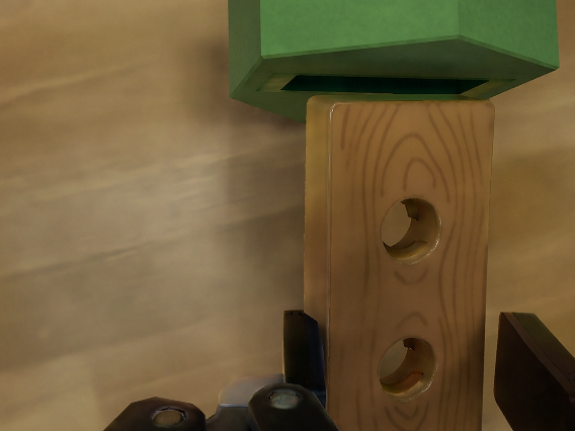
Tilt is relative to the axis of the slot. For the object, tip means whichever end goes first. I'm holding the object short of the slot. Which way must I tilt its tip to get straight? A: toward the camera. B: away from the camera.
B
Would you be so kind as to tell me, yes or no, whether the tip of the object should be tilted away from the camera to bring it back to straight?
Yes
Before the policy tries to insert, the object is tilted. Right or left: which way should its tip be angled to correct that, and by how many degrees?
Left, 3 degrees
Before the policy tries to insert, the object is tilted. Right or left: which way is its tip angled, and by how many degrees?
Right, 3 degrees
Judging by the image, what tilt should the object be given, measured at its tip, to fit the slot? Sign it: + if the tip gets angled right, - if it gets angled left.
-3°
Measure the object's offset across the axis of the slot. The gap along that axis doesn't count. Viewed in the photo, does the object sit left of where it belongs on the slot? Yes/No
No
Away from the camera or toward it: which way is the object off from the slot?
toward
